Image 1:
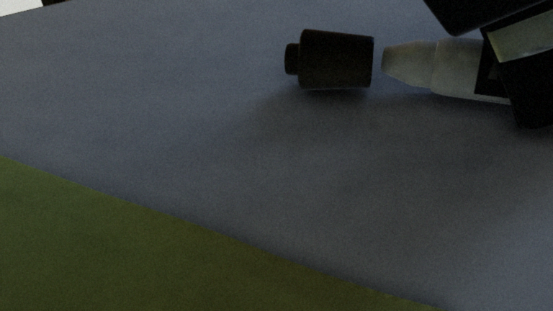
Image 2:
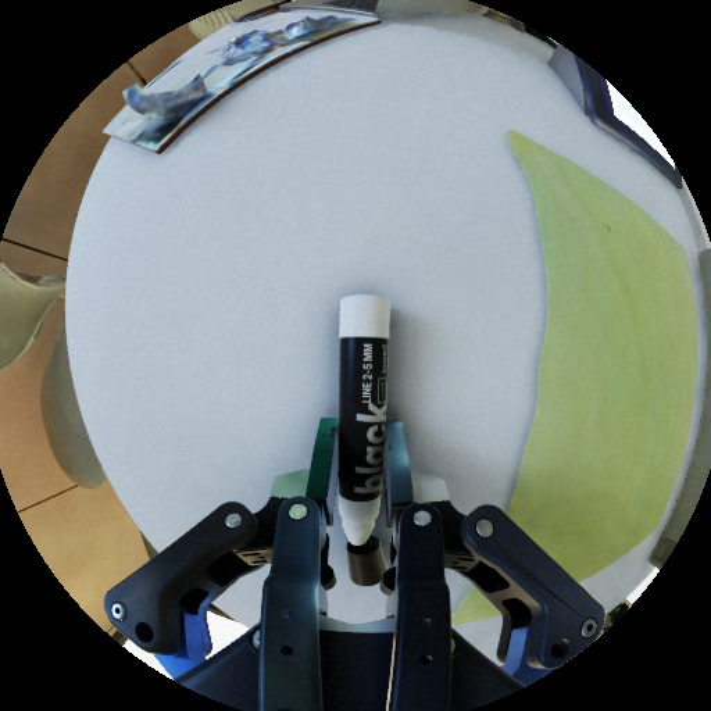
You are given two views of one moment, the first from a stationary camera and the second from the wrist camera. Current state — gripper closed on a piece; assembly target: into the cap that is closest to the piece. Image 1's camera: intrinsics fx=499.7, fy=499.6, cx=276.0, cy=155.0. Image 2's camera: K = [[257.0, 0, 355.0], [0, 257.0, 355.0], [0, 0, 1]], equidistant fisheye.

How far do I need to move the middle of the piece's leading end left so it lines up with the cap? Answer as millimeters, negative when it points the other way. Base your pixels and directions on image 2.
-1.9

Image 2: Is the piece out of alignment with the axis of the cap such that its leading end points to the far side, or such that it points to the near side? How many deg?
Far side, 1.3 degrees

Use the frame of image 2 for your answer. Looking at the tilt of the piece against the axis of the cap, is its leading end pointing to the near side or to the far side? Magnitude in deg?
Far side, 1.3 degrees

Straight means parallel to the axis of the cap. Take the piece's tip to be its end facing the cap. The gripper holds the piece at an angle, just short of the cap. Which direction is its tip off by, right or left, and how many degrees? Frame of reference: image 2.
Left, 9.4 degrees

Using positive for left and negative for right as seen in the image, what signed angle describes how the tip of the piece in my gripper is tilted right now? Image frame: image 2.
9.4°
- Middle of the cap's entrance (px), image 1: (372, 62)
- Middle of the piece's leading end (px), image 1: (383, 59)
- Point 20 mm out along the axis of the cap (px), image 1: (436, 64)
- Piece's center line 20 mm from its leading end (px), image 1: (448, 66)
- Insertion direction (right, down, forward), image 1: [-0.98, -0.08, 0.20]
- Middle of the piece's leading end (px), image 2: (357, 540)
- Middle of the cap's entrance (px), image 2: (362, 544)
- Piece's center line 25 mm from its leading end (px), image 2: (359, 497)
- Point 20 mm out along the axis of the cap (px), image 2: (356, 512)
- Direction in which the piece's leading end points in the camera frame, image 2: [-0.02, 1.00, -0.01]
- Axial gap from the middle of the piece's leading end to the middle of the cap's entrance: 3.6 mm
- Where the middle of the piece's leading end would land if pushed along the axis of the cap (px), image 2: (358, 545)
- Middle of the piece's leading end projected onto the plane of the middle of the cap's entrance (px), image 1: (372, 58)

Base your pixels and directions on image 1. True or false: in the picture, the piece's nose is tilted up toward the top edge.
True

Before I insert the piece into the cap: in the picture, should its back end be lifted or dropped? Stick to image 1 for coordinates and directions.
Lifted
